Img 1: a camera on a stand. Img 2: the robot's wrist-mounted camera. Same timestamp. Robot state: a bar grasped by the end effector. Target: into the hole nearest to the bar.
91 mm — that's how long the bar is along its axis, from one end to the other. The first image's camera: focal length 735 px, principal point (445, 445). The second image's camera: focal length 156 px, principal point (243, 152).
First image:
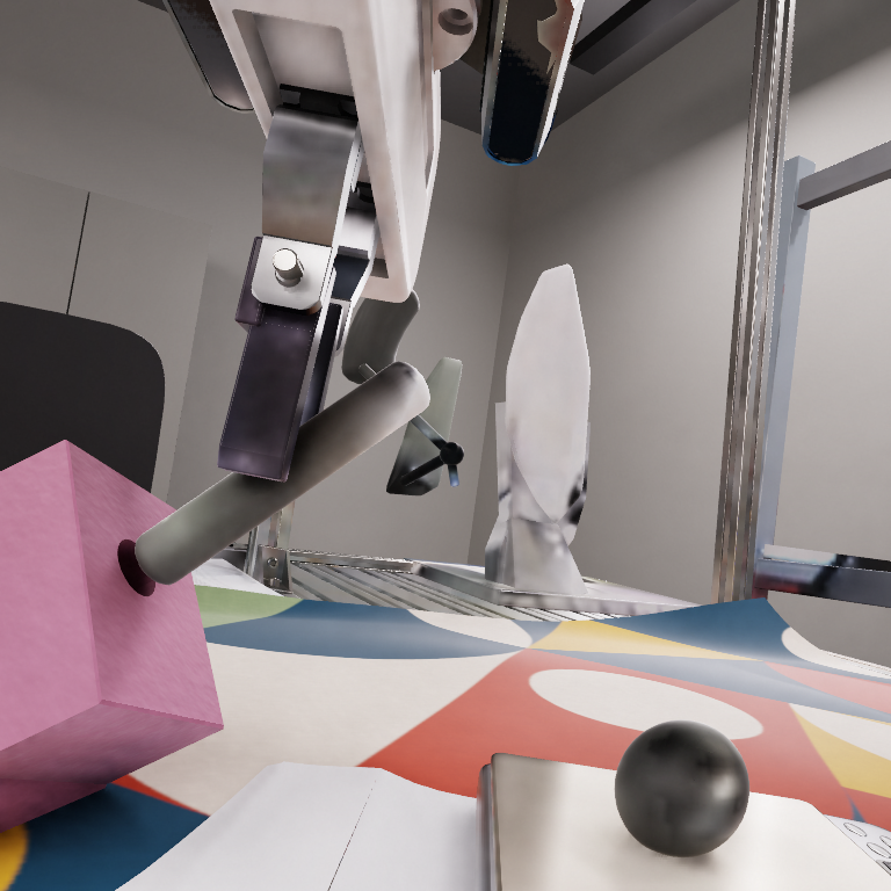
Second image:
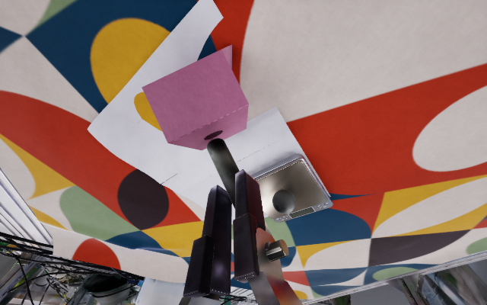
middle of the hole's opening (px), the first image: (137, 567)
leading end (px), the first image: (144, 568)
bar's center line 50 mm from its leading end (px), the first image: (299, 462)
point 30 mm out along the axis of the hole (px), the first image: (234, 520)
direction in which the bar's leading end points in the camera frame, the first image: [-0.82, 0.57, -0.09]
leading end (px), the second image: (213, 140)
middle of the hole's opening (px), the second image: (213, 135)
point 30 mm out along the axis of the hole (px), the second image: (229, 169)
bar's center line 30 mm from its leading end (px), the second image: (229, 173)
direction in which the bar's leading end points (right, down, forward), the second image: [-0.46, -0.86, 0.24]
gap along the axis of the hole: 3.2 mm
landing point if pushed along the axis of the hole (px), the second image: (211, 137)
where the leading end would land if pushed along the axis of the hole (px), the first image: (133, 573)
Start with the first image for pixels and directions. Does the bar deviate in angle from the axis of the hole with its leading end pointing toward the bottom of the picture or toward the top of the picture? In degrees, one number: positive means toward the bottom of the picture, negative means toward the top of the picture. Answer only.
+9.0
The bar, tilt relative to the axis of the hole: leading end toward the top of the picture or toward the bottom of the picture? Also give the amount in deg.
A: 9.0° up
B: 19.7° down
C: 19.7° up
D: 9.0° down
D
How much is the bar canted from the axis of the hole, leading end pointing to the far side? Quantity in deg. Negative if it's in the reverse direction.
-7.5
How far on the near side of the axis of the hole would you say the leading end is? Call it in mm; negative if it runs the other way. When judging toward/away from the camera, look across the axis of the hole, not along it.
+3.2
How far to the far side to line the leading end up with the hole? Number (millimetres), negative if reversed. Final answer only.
+3.2
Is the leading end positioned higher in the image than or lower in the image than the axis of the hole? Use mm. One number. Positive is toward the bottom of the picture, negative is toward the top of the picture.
+1.1
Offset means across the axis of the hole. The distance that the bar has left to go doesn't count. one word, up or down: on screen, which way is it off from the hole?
down
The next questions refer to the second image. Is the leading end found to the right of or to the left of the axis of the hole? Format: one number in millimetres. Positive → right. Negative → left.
-1.8
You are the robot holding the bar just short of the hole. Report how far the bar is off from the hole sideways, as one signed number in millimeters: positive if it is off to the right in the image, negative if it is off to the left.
-1.8 mm
